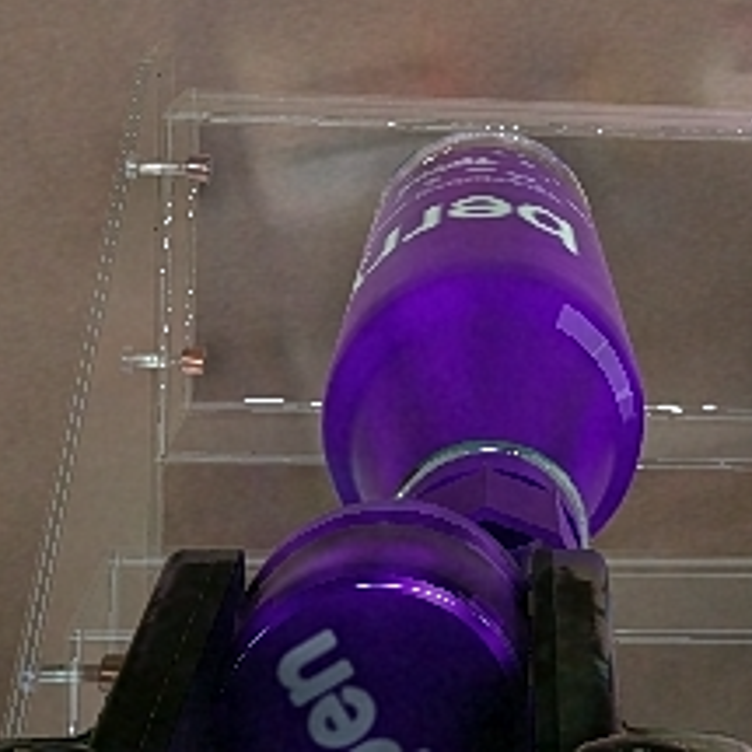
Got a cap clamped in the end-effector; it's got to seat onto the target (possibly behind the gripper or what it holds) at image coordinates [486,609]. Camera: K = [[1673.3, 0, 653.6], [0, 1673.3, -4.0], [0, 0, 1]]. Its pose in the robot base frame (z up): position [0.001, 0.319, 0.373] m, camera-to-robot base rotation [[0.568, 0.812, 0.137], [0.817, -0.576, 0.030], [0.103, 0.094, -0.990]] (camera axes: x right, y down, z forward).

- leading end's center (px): (388, 652)
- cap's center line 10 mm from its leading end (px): (379, 697)
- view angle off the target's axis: 25.4°
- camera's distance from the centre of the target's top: 20.6 cm
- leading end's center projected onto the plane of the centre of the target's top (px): (403, 517)
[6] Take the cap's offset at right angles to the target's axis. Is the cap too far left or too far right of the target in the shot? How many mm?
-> Left, 10 mm
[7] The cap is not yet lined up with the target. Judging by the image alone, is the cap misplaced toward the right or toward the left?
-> Toward the left
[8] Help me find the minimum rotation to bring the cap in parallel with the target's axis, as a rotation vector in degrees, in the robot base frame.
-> [1, 5, 0]
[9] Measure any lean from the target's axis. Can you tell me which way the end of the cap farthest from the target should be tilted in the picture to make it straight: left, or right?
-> Right
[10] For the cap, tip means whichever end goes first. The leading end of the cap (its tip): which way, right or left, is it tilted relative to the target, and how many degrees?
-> Right, 2.1°
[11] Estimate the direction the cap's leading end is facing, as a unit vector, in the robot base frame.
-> [0.09, -0.02, -1.00]
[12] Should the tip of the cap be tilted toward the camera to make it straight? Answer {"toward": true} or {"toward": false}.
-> {"toward": true}
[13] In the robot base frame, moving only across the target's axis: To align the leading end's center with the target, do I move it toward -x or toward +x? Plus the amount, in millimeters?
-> 15 mm +x
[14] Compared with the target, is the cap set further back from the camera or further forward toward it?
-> Further forward
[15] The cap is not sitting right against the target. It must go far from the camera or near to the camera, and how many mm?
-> Far from the camera, by 11 mm.
